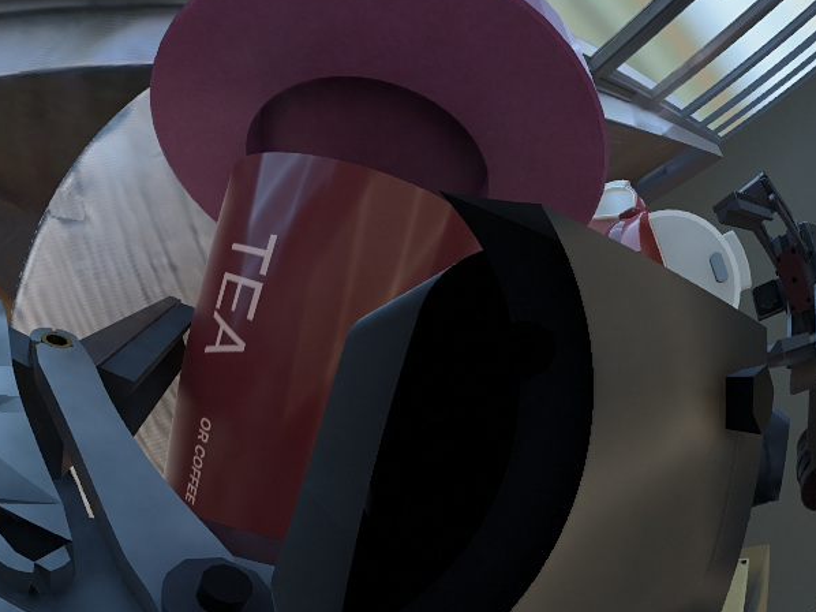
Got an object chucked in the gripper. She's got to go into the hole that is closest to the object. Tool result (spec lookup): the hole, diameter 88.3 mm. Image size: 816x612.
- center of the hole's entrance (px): (362, 182)
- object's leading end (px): (358, 215)
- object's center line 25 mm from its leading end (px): (334, 291)
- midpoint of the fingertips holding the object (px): (301, 359)
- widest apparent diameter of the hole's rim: 247 px
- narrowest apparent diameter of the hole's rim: 169 px
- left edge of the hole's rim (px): (245, 150)
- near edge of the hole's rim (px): (389, 82)
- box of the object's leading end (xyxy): [233, 151, 488, 260]
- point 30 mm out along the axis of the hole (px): (342, 251)
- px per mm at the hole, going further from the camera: 1.9
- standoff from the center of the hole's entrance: 19 mm
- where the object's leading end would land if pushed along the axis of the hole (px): (370, 172)
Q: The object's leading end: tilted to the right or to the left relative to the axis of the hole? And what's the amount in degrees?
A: 1.3° right
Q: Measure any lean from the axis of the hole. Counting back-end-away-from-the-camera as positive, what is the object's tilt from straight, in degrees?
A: 21.5 degrees
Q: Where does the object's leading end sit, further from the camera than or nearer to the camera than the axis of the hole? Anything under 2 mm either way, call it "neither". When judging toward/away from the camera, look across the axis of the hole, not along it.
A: nearer
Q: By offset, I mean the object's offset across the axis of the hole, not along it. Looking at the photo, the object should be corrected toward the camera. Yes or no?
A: No
